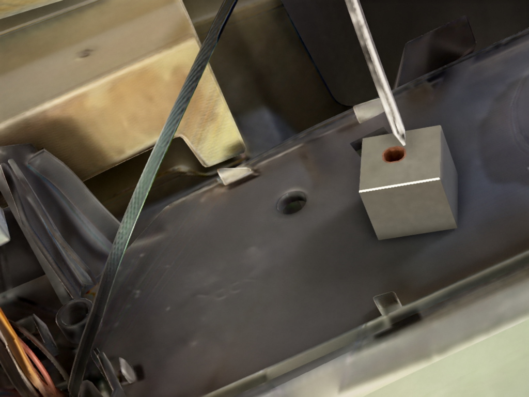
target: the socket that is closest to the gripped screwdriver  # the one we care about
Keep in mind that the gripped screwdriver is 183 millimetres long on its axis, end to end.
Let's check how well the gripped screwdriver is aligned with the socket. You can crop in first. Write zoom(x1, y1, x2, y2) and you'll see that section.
zoom(360, 70, 470, 180)
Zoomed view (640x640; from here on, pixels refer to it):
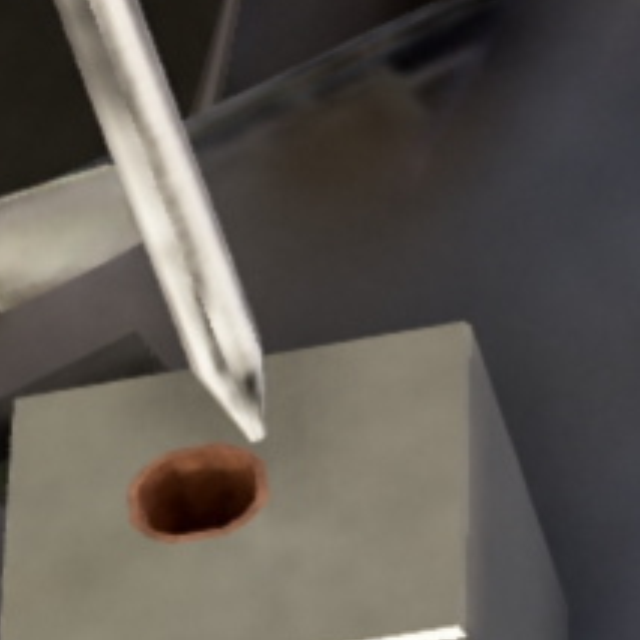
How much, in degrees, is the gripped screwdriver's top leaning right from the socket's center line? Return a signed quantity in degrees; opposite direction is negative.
0
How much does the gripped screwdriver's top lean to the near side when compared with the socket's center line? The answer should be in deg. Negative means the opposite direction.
-14
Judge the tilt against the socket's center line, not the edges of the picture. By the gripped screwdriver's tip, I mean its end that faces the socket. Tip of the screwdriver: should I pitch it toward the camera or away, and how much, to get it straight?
Away, 14°
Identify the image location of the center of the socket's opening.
(196, 493)
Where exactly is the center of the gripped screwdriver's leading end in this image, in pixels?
(257, 436)
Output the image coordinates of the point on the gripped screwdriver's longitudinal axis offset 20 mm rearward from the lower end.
(149, 151)
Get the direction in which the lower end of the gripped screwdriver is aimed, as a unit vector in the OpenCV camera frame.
[0.35, 0.80, 0.48]
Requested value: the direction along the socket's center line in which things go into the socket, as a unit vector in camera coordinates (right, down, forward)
[0.31, 0.67, 0.67]
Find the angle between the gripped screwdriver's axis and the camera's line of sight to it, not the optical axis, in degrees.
61 degrees
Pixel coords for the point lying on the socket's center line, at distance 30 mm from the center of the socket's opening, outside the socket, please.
(59, 128)
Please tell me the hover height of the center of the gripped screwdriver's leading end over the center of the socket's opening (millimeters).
3 mm
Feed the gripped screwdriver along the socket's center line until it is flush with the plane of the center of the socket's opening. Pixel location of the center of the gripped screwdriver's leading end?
(270, 470)
